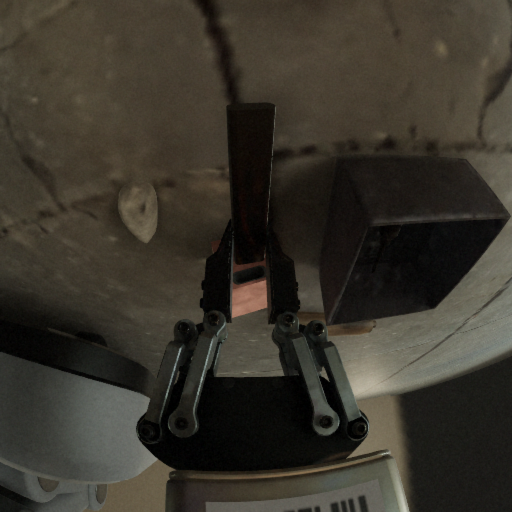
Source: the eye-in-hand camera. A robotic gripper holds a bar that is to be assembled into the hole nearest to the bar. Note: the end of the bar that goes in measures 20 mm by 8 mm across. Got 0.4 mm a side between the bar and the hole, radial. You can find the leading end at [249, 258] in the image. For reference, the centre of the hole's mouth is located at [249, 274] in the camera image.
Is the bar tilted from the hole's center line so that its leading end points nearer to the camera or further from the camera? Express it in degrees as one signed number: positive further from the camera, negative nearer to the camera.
-1
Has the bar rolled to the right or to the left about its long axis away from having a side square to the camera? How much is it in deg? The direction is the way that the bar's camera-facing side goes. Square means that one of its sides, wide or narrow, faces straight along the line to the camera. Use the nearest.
Right, 12 degrees
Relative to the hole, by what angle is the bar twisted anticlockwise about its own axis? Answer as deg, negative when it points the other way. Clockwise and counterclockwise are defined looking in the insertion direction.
-6
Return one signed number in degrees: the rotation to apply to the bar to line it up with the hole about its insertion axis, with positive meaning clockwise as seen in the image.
-6
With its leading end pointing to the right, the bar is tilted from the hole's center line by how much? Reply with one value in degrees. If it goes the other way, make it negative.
-1
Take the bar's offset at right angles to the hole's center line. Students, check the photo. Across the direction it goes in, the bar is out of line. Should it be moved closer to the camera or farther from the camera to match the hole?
Closer
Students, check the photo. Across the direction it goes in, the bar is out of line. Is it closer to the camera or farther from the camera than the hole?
Farther
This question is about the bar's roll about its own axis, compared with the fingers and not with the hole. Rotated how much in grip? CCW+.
+11°
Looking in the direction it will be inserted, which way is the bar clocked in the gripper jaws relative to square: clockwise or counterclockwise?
Counterclockwise
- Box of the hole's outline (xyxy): [234, 267, 264, 282]
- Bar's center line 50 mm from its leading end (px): [250, 199]
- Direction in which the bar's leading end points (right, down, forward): [-0.03, 0.61, 0.79]
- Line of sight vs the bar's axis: 37 degrees
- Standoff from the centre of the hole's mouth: 0.0133 m
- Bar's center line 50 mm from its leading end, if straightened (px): [248, 200]
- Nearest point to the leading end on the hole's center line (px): [249, 263]
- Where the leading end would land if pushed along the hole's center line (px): [249, 269]
